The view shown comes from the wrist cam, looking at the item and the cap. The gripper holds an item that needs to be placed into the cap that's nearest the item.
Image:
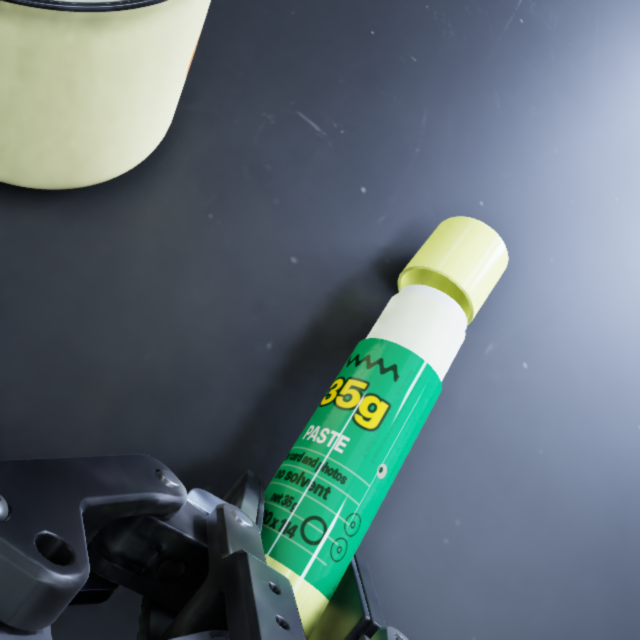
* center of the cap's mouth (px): (434, 299)
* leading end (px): (432, 309)
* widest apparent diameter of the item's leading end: 76 px
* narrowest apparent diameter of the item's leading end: 40 px
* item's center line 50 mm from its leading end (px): (360, 434)
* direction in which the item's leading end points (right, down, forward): [0.51, -0.74, 0.44]
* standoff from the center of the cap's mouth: 13 mm
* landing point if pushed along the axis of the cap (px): (450, 284)
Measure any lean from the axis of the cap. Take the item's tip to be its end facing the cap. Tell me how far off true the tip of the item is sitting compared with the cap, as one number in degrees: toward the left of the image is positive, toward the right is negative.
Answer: 5°
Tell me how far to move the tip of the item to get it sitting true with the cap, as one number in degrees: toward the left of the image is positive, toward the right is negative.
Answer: -5°
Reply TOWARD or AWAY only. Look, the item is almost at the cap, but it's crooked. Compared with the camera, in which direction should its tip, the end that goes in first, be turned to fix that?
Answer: AWAY
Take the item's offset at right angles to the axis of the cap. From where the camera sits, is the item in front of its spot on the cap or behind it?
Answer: in front
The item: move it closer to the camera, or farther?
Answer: Farther
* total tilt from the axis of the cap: 6°
